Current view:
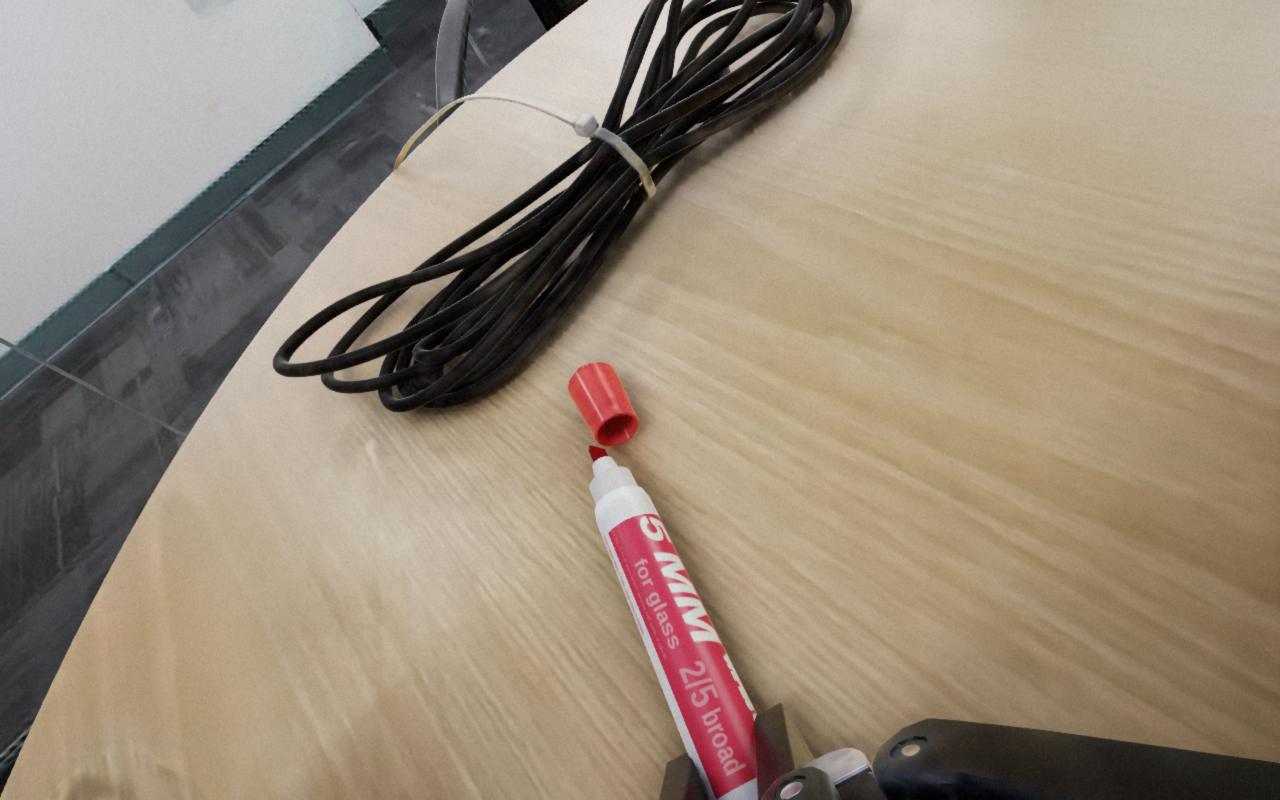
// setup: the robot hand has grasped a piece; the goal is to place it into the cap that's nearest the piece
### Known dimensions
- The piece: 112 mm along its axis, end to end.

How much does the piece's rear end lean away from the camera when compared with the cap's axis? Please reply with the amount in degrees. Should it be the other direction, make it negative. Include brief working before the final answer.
If it were straight, the piece would be seen about 52° from end-on
It's seen about 56° from end-on
Its rear end leans 56 - 52 = 4° further from the camera, so its leading end points nearer to the camera
Answer: 4

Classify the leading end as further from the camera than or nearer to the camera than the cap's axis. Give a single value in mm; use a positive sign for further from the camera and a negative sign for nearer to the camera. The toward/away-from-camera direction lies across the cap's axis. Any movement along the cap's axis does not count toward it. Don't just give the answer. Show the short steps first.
Leading end at (592, 447), cap at (617, 430)
Gap along the axis ≈ 6.4 mm
Pushed straight in, it lands at (585, 432)
Its miss has a component of 11.9 px nearer to the camera
Scale that way ≈ 2.03 px/mm
Offset = 11.9 / 2.03 = 5.9 mm
Answer: -5.9

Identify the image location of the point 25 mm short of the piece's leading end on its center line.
(622, 515)

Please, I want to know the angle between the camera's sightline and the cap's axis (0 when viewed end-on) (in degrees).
51

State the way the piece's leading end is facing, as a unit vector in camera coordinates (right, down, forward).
[-0.38, -0.71, 0.59]
